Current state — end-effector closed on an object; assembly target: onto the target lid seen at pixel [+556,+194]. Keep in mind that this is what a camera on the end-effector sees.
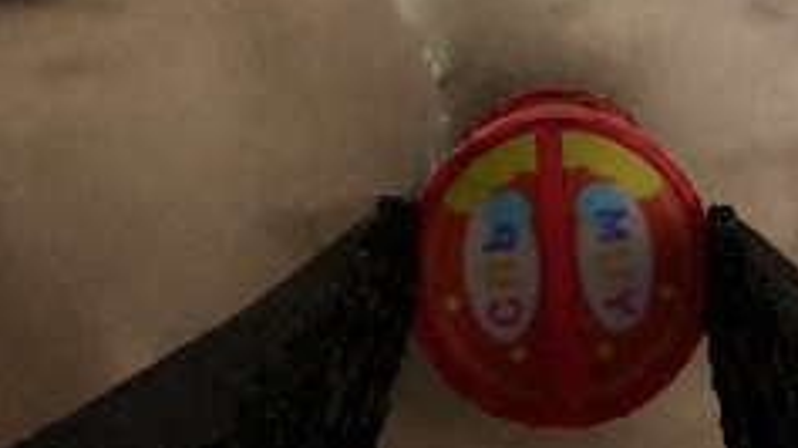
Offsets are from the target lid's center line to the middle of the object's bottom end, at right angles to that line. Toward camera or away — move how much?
2.5 mm away from the camera.
